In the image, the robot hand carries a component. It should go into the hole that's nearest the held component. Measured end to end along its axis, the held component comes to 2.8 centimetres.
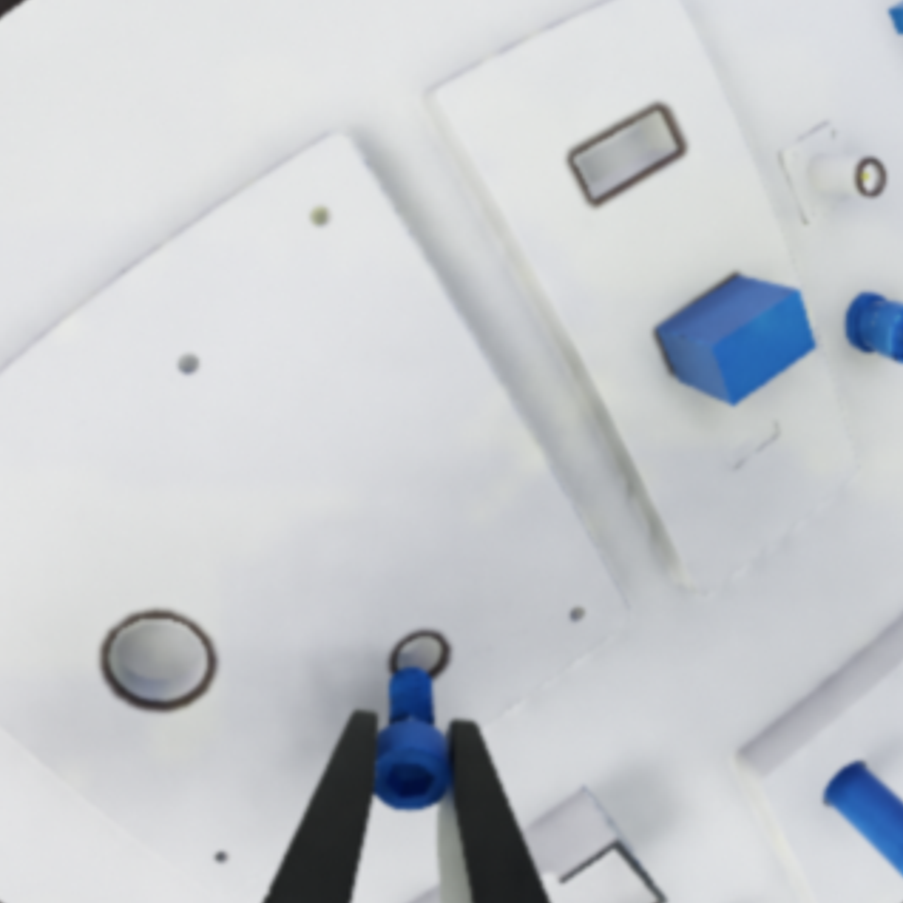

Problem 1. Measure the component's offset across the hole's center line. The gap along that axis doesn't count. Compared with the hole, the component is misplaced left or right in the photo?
Left
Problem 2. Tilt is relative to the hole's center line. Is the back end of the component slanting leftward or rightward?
It slants leftward.
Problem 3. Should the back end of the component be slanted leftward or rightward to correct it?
It should be slanted rightward.
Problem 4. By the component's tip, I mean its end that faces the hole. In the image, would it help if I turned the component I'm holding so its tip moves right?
No
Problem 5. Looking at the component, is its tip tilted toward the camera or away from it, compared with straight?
away
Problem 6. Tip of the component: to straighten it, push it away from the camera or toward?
Toward
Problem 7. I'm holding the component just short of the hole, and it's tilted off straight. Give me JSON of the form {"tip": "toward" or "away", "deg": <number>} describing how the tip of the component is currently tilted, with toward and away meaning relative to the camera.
{"tip": "away", "deg": 8}
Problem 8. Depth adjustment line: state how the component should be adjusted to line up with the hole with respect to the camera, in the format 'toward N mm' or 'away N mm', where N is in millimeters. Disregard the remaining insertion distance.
away 1 mm
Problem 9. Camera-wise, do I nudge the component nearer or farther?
farther
